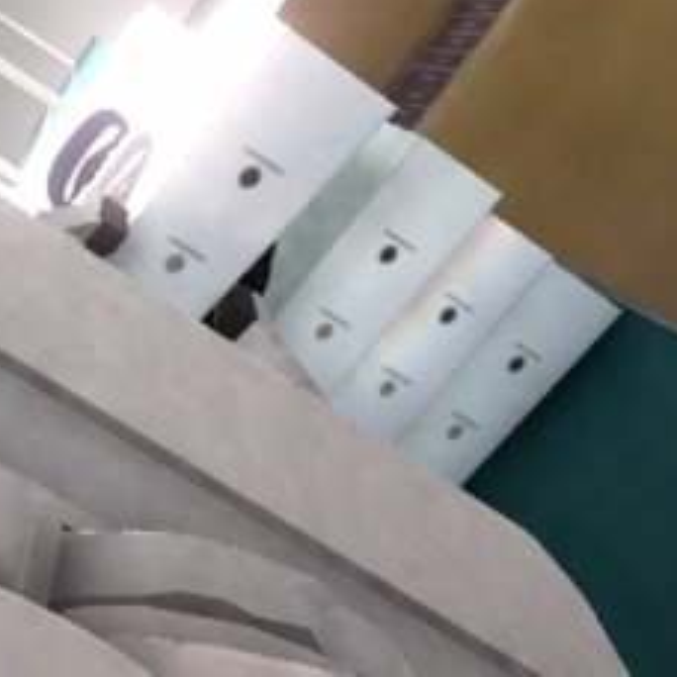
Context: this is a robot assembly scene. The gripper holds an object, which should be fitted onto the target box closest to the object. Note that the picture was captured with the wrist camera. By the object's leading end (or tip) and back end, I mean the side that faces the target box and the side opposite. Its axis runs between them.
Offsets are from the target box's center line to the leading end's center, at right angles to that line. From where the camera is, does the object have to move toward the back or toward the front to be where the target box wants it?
back
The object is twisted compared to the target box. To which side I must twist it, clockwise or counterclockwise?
Counterclockwise
